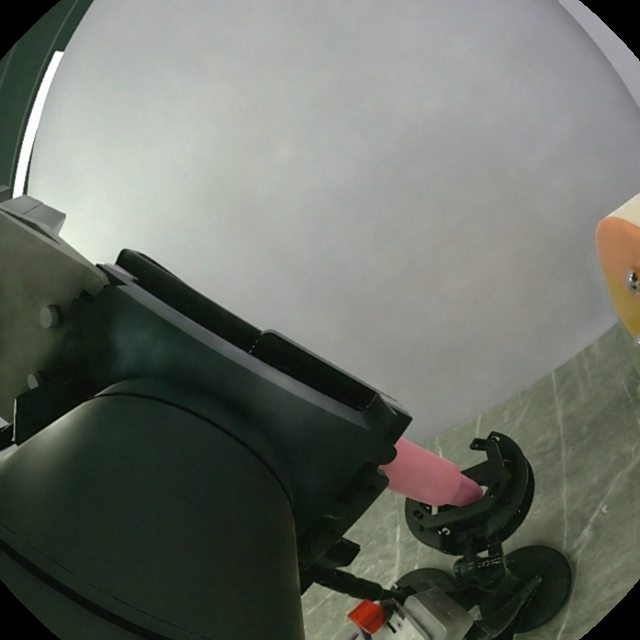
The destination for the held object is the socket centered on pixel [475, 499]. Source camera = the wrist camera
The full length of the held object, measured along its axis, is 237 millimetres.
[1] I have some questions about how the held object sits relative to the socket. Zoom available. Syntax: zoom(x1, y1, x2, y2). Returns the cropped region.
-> zoom(400, 420, 550, 570)
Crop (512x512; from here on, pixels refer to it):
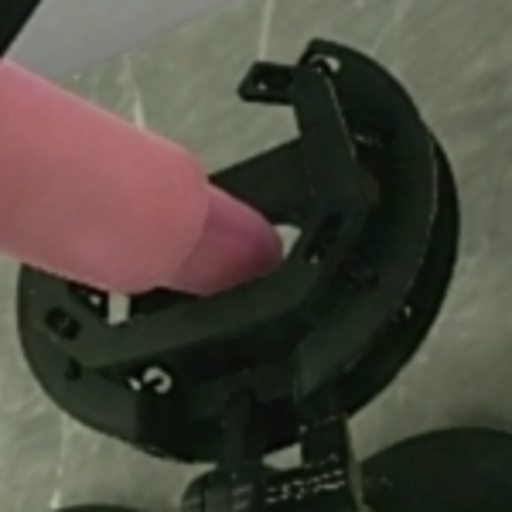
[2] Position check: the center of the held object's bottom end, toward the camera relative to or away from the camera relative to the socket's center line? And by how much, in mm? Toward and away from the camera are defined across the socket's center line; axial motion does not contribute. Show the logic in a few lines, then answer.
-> Leading end at [256, 261], socket at [259, 270]
Gap along the axis ≈ 27.9 mm
Pushed straight in, it lands at [298, 301]
Its miss has a component of 50.0 px toward the camera
Scale that way ≈ 3.19 px/mm
Offset = 50.0 / 3.19 = 15.7 mm
=> 15.7 mm toward
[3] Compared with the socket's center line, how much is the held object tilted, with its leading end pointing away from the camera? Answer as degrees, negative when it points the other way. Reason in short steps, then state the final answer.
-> Leading end at [256, 261]
50 mm back along its center line: [99, 200]
If it were straight, that would be at [156, 166]
The difference has a component of 21.7 px away from the camera
At about 3.72 px/mm, that's 21.7 / 3.72 = 5.8 mm
Its tail end leans asin(5.8 / 50) = 7° that way, so its leading end points toward the camera
=> -7
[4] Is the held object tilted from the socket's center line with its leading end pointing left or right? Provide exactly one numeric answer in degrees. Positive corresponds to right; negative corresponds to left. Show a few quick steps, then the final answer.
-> Leading end at [256, 261]
50 mm back along its center line: [99, 200]
If it were straight, that would be at [156, 166]
The difference has a component of 65.4 px left
At about 5.38 px/mm, that's 65.4 / 5.38 = 12.2 mm
Its tail end leans asin(12.2 / 50) = 14° that way, so its leading end points right
=> 14
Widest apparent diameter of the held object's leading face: 77 px
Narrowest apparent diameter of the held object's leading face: 53 px
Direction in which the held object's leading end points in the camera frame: [0.85, 0.52, 0.06]
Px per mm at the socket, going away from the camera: 3.1
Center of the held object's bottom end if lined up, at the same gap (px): [215, 228]
